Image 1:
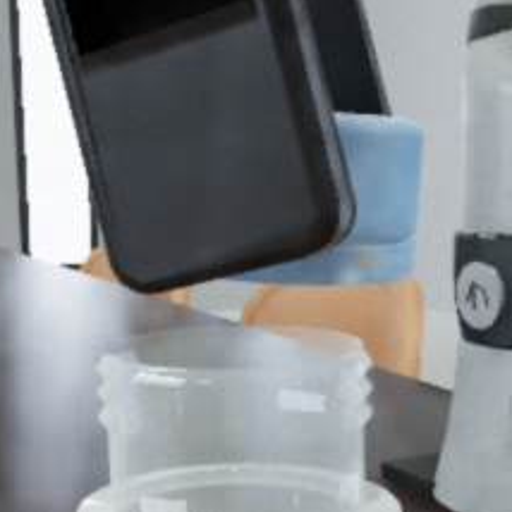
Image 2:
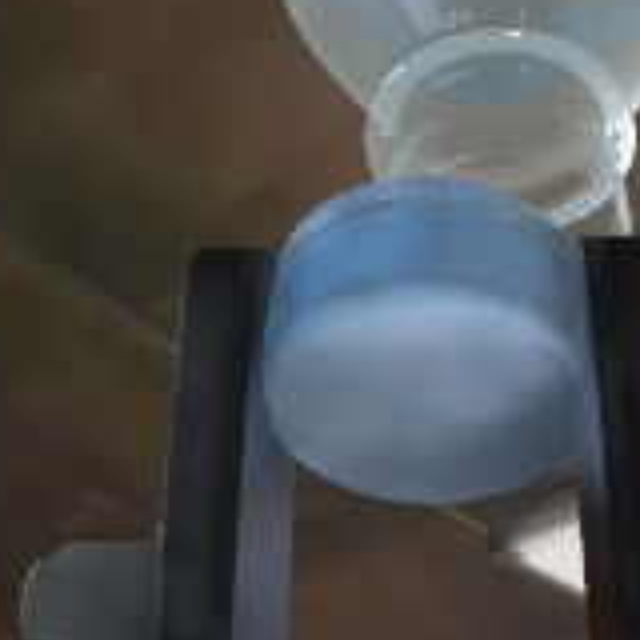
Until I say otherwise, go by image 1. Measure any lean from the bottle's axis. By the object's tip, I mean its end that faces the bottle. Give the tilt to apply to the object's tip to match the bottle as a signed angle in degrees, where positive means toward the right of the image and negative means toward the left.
+5.7°

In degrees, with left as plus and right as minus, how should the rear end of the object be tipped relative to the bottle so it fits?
+5.7°

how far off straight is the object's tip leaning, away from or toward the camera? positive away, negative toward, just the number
+1.6°

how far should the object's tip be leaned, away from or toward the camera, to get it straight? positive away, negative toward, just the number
-1.6°

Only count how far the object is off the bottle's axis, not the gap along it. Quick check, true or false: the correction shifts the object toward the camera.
True

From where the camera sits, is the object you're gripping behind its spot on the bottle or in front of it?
Behind

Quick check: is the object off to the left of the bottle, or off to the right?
It's off to the right.

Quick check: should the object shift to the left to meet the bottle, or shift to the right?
It should shift to the left.
